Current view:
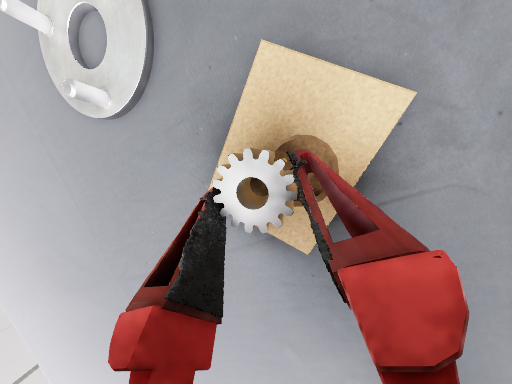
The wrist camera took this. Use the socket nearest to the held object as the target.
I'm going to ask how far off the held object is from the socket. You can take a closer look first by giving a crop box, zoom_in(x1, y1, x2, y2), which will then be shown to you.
zoom_in(190, 90, 400, 300)
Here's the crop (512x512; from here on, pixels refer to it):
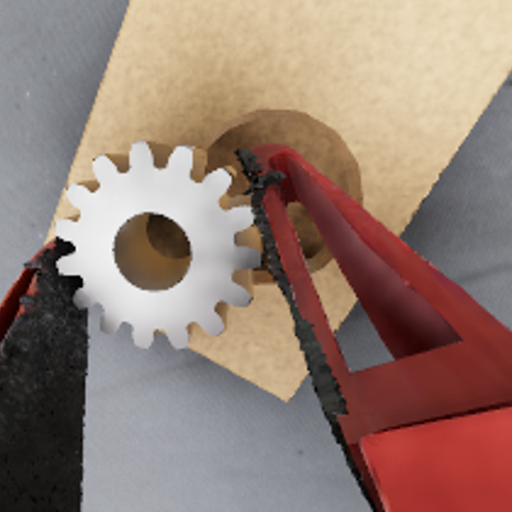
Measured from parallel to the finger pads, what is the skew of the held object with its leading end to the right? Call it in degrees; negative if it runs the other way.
0
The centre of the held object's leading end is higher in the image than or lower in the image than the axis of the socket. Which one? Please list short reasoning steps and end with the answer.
Leading end at [175, 229], socket at [265, 200]
Gap along the axis ≈ 7.9 mm
Pushed straight in, it lands at [181, 225]
Its miss has a component of 27.4 px toward the bottom of the picture
Scale that way ≈ 3.68 px/mm
Offset = 27.4 / 3.68 = 7.4 mm
So: Lower
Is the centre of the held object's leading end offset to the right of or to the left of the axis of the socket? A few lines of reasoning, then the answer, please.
Leading end at [175, 229], socket at [265, 200]
Gap along the axis ≈ 7.9 mm
Pushed straight in, it lands at [181, 225]
Its miss has a component of 83.2 px to the left
Scale that way ≈ 3.72 px/mm
Offset = 83.2 / 3.72 = 22.4 mm
So: Left
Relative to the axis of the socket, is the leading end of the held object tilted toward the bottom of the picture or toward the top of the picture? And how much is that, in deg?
2° up
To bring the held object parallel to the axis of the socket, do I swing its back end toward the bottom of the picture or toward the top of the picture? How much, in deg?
2° up
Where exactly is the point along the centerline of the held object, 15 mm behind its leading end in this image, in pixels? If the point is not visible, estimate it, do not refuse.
[162, 242]
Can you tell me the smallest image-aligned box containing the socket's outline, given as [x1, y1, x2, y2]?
[180, 108, 363, 284]
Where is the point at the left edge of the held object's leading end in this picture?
[99, 227]
